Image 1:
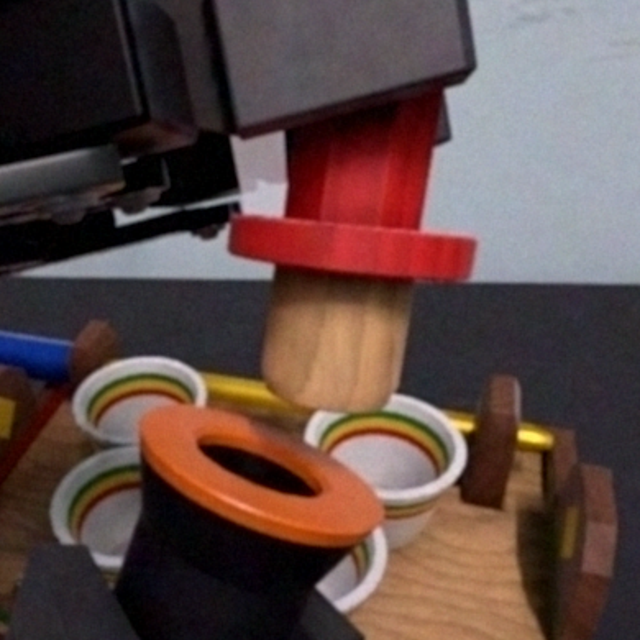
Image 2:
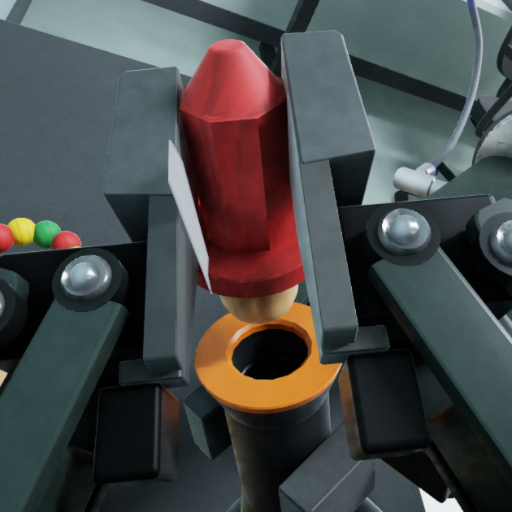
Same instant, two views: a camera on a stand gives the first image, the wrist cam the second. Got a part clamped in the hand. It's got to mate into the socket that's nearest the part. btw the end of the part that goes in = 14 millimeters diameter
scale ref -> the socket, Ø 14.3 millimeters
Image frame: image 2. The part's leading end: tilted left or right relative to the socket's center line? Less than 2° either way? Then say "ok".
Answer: ok
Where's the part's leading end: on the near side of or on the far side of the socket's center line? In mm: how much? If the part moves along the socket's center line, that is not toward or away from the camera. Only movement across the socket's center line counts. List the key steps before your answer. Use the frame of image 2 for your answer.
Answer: Image 2: leading end at (259, 296), socket at (268, 347)
Image 1: leading end at (324, 396), socket at (260, 459)
Let g be the gap along the axis, d the offset away from image 2's camera, and s the offset to the right in image 2
s ≈ -0.3 mm
In image 2 it looks 9.2 mm out along the axis: 0.73 g + 0.68 d = 9.2
In image 1 it looks 3.8 mm across the axis (right is positive): 1.0 d + 0.06 s = 3.8
Solving: g = 9.0 mm, d = 3.8 mm
=> 3.8 mm to the far side
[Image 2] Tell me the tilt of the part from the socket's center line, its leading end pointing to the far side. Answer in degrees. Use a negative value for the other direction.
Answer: 13
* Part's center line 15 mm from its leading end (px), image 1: (345, 254)
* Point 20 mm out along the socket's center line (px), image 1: (328, 286)
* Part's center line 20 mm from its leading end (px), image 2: (248, 213)
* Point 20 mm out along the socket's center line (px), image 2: (256, 256)
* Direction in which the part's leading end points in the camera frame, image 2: [0.06, 0.71, 0.70]
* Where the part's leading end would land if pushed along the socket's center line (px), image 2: (265, 333)
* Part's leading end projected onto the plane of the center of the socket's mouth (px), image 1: (294, 471)
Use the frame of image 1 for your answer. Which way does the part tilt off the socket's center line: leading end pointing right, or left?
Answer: Right
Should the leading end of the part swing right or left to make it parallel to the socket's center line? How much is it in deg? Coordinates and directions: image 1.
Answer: 13° left
